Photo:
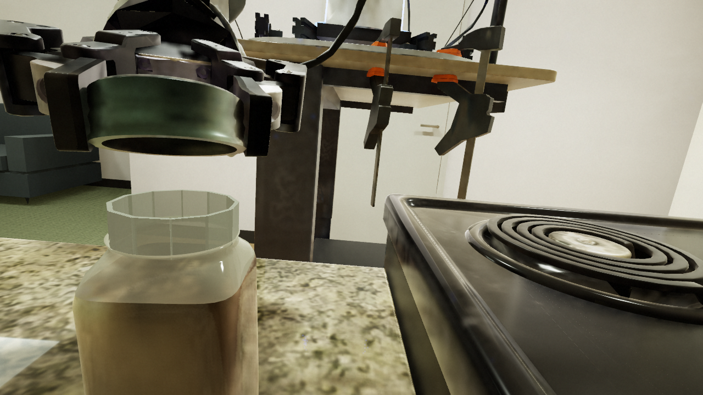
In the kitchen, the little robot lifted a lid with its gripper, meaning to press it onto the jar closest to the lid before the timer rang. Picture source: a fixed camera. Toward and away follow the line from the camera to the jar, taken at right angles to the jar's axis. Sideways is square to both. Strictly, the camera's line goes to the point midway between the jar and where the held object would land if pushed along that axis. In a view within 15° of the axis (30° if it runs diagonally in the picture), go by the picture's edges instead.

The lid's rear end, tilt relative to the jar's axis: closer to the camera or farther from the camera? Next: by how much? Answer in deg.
14° farther
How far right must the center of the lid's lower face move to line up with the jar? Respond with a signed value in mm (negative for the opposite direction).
0.2
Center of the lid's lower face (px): [175, 148]
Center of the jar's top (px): [177, 202]
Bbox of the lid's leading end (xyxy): [87, 135, 247, 156]
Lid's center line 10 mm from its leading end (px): [174, 117]
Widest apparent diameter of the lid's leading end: 160 px
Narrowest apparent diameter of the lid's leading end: 20 px
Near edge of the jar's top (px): [177, 219]
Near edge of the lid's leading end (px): [174, 136]
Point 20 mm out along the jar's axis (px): [175, 141]
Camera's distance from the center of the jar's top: 12.7 cm
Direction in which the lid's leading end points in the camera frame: [0.02, 1.00, 0.00]
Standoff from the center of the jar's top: 17.8 mm
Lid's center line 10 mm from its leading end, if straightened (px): [174, 116]
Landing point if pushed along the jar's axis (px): [176, 202]
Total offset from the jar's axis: 0.3 mm
